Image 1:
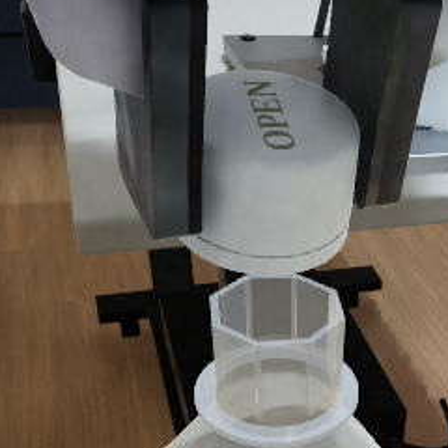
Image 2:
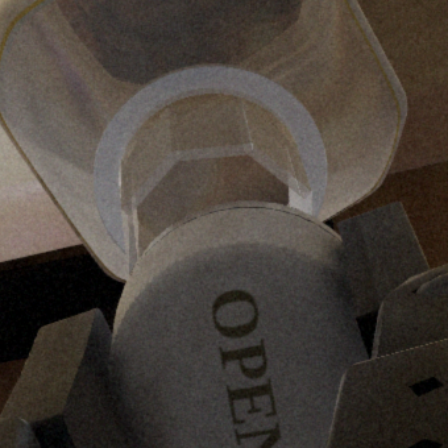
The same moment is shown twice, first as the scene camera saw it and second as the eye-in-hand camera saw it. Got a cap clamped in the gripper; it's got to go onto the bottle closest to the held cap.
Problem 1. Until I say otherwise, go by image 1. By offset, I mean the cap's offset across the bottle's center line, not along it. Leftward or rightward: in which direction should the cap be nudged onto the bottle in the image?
Rightward
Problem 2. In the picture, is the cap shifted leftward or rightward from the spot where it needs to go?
It's shifted leftward.
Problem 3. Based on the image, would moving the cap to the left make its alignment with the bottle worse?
Yes
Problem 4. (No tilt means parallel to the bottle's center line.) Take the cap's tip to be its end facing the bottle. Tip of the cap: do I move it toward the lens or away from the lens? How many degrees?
Toward the lens, 11.5°
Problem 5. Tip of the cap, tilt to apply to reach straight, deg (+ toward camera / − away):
11.5°
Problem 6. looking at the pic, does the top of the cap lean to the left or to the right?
right
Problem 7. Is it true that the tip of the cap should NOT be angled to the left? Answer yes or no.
yes
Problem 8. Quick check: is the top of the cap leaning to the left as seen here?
No.
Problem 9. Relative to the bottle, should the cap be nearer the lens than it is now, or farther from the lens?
Nearer
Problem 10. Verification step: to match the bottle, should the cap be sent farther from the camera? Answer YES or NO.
NO
